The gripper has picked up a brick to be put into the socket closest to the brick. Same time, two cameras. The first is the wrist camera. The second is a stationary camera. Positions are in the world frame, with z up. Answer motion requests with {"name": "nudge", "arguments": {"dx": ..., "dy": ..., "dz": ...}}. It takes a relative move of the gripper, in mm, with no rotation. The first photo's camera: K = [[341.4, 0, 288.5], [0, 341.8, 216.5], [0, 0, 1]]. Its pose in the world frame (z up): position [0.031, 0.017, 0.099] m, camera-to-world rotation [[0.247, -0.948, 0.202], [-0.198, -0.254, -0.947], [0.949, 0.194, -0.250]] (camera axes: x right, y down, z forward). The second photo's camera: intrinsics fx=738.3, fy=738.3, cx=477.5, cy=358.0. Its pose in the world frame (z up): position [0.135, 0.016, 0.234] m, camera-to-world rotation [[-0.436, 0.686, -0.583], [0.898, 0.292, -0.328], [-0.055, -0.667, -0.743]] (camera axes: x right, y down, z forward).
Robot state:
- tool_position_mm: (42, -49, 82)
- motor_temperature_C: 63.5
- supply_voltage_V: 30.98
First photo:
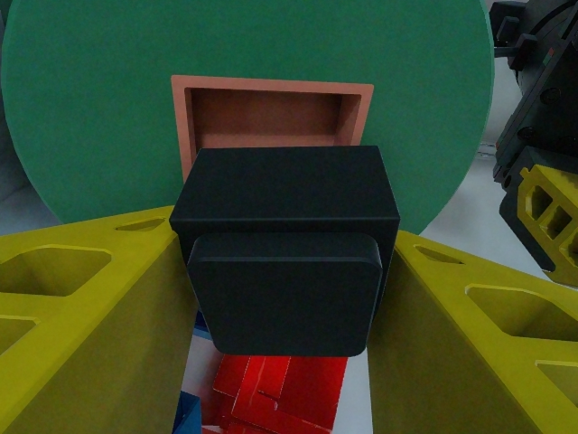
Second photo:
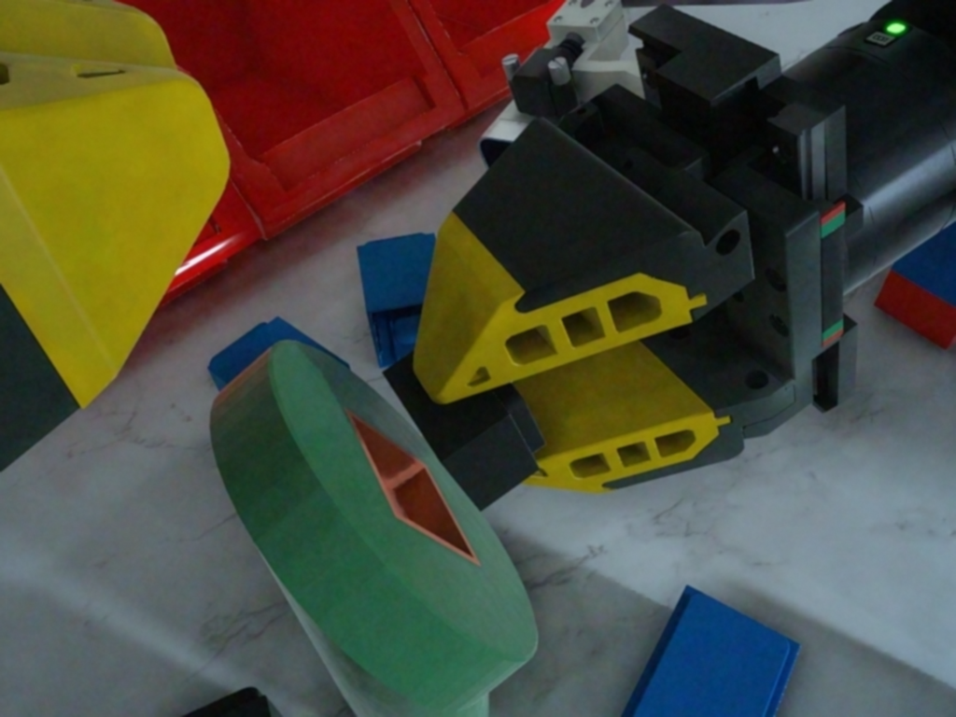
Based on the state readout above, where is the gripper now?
(42, -49, 82)
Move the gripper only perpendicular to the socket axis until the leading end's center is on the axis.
{"name": "nudge", "arguments": {"dx": 2, "dy": 4, "dz": -2}}
